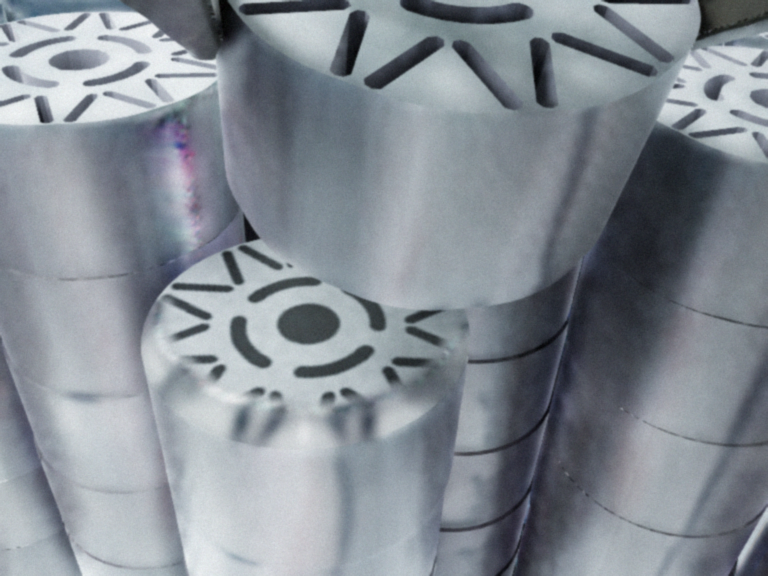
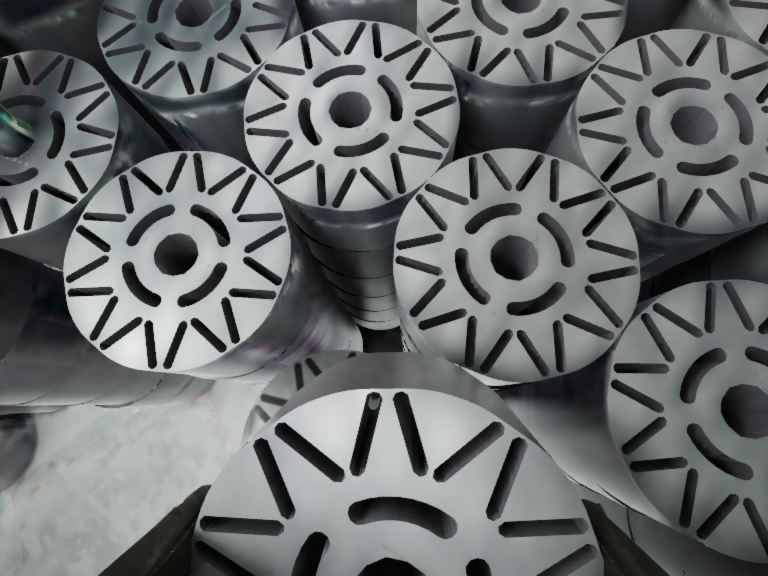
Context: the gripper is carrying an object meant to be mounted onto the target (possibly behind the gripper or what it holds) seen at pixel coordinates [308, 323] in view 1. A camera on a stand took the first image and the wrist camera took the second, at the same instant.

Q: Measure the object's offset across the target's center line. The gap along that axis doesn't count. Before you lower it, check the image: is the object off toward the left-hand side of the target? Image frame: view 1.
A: No
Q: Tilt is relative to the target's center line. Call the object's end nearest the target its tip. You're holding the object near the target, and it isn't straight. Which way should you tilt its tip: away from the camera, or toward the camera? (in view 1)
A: toward
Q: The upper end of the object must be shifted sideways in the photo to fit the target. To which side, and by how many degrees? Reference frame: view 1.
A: Left, 3°
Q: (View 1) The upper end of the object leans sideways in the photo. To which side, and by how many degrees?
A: Right, 3°
